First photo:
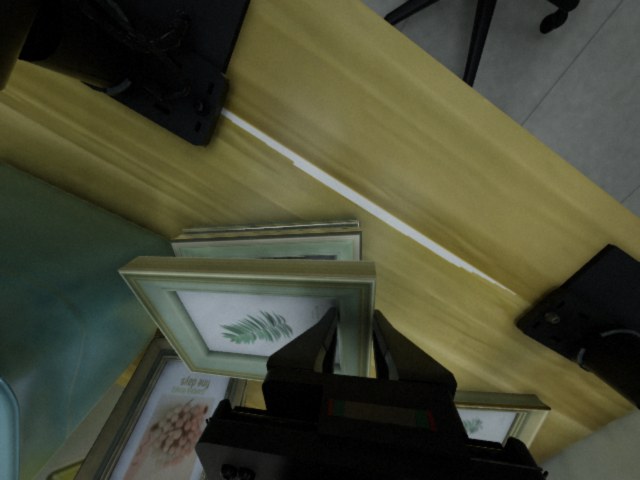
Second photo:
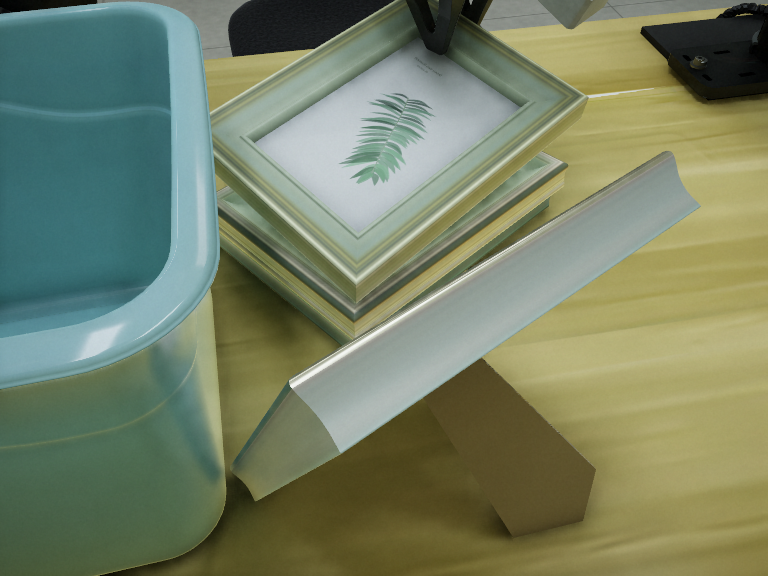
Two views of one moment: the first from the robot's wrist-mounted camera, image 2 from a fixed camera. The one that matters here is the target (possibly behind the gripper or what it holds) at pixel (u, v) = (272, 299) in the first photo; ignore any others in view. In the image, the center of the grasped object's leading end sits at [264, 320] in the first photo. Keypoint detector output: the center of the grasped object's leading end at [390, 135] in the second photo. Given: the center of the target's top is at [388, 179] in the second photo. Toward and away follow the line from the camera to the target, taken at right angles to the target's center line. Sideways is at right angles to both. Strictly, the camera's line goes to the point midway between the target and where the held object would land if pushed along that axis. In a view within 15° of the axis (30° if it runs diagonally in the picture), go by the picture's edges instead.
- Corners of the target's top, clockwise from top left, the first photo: [168, 241], [361, 233], [360, 348], [202, 350]
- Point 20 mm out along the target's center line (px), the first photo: [267, 311]
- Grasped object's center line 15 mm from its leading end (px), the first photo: [258, 334]
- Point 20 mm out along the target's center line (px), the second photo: [388, 153]
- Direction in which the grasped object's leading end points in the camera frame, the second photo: [-0.03, 0.51, 0.86]
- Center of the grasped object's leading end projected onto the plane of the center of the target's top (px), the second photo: [391, 178]
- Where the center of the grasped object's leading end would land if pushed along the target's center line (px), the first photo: [273, 299]
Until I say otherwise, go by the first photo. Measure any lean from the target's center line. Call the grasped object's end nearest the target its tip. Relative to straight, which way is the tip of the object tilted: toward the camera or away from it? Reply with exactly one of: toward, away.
toward
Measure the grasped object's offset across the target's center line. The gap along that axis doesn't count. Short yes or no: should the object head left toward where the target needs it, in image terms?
Yes
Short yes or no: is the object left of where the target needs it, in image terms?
No
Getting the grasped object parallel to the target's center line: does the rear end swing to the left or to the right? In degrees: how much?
Right, 1.1 deg
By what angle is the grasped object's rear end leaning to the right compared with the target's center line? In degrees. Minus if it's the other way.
-1.1
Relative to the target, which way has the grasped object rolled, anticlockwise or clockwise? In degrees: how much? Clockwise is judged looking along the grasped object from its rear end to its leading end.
Anticlockwise, 0.4 deg
